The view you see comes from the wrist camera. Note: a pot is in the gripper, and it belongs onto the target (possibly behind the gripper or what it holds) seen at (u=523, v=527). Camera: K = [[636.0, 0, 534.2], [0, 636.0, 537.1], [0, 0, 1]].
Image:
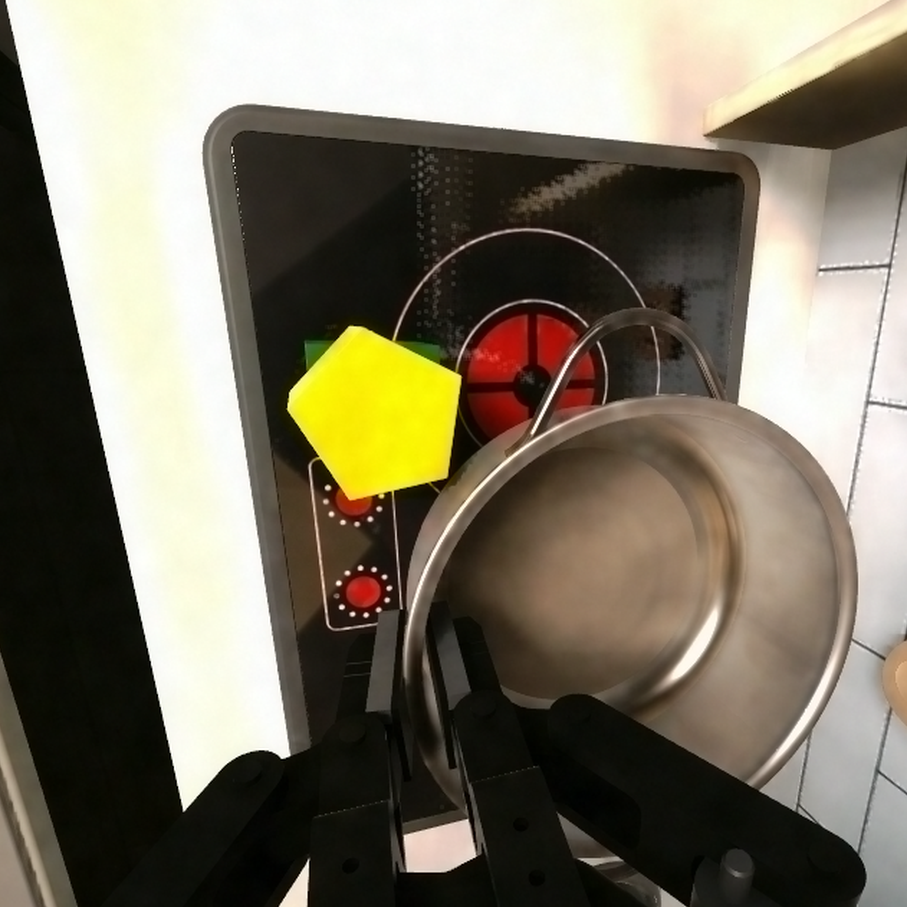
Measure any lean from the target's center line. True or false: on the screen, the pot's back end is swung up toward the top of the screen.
True
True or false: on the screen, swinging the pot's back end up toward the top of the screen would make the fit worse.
True
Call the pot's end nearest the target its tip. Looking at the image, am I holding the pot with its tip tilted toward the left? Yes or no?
No
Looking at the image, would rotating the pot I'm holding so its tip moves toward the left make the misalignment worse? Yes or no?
No
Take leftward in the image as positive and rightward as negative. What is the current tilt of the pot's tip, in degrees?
-2°
